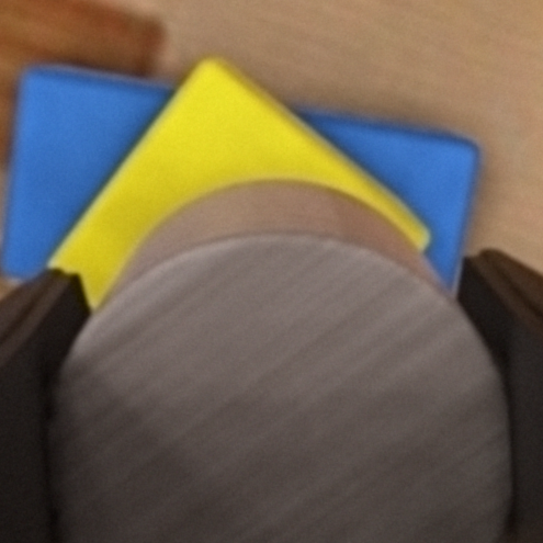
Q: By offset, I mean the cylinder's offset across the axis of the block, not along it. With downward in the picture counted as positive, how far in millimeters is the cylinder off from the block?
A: +3.3 mm
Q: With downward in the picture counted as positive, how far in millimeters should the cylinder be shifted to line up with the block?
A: -3.3 mm
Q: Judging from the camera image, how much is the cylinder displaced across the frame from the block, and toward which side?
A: 3.9 mm toward the right
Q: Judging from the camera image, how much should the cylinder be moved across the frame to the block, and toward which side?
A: 3.9 mm toward the left
